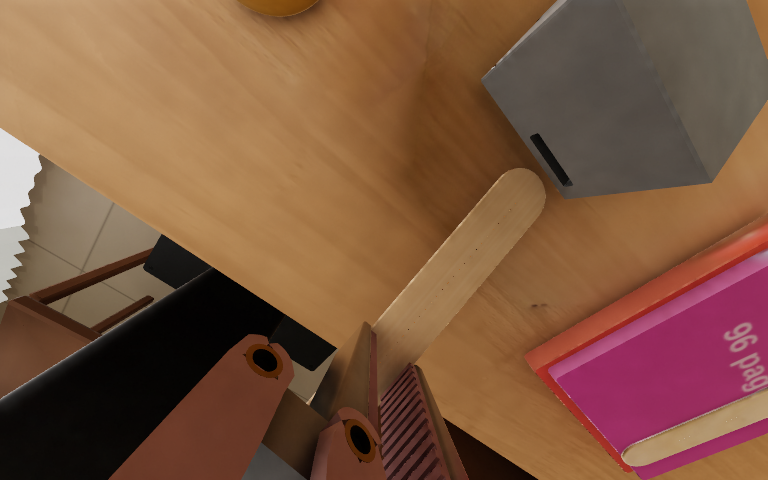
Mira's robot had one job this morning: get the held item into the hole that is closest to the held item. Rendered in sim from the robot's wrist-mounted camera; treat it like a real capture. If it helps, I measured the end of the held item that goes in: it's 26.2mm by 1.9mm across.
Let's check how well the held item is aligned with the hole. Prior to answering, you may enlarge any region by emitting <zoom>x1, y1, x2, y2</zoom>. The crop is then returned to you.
<zoom>370, 80, 630, 340</zoom>
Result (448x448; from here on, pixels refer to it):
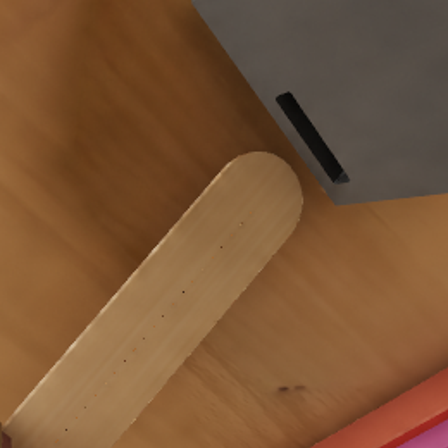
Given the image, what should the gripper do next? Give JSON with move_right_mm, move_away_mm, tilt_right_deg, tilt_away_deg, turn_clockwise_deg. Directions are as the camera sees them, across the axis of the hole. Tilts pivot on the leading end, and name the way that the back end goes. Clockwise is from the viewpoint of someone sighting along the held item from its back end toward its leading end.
{"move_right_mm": 0.6, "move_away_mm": -7.6, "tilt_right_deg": 1, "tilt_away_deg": -6, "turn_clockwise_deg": 3}
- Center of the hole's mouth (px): (313, 140)
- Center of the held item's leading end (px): (288, 166)
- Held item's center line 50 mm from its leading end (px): (164, 310)
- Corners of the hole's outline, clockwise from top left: (273, 97), (289, 90), (351, 181), (334, 184)
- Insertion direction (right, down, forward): [0.67, -0.73, 0.14]
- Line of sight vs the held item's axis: 56 degrees
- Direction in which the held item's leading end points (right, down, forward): [0.66, -0.75, 0.04]
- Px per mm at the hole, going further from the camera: 3.4
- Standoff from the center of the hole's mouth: 3 mm
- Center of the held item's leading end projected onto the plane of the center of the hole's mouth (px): (295, 157)
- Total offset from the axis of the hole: 8 mm
